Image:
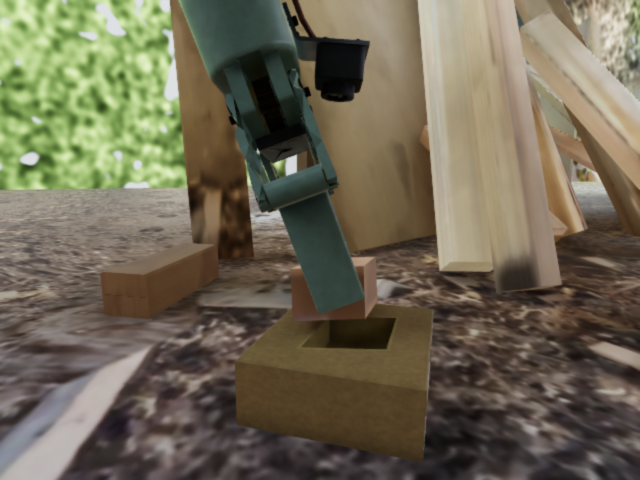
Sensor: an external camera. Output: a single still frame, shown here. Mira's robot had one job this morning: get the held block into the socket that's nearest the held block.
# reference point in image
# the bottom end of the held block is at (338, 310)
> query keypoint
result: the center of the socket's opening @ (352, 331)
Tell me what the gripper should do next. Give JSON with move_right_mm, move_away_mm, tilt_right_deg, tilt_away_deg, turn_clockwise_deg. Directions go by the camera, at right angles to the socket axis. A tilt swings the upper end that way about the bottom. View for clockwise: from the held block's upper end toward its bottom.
{"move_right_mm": 7.5, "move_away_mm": -16.6, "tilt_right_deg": 3, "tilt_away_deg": -6, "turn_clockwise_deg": 0}
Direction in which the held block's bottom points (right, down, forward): [0.04, 1.00, 0.08]
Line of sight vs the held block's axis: 76 degrees
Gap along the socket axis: 4.6 mm
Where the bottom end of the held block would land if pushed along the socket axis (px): (338, 318)
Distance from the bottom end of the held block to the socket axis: 18.2 mm
